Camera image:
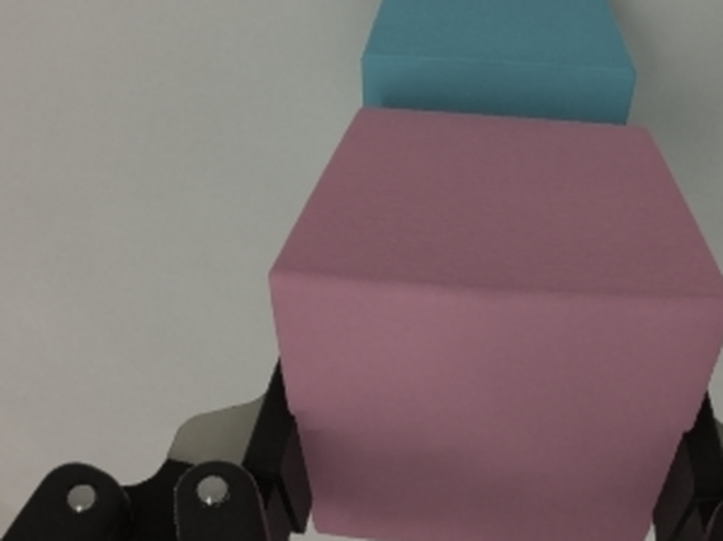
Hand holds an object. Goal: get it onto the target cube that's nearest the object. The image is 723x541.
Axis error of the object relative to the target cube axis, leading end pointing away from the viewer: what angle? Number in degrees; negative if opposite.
12
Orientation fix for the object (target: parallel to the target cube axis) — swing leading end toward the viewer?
Yes
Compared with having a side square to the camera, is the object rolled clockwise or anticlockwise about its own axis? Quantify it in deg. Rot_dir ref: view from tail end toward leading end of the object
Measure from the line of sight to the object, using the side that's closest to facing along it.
3 degrees clockwise
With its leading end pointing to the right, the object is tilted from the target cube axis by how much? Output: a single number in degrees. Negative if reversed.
1
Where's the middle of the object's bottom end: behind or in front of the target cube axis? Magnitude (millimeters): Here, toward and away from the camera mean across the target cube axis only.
6.4 mm behind
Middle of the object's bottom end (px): (494, 240)
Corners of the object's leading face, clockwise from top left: (358, 104), (649, 125), (605, 347), (364, 332)
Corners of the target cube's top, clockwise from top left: (358, 55), (640, 71), (594, 267), (370, 257)
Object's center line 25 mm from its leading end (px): (492, 309)
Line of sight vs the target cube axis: 38 degrees
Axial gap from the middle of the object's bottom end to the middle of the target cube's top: 15.6 mm
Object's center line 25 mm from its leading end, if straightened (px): (495, 327)
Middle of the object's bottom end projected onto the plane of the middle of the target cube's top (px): (493, 195)
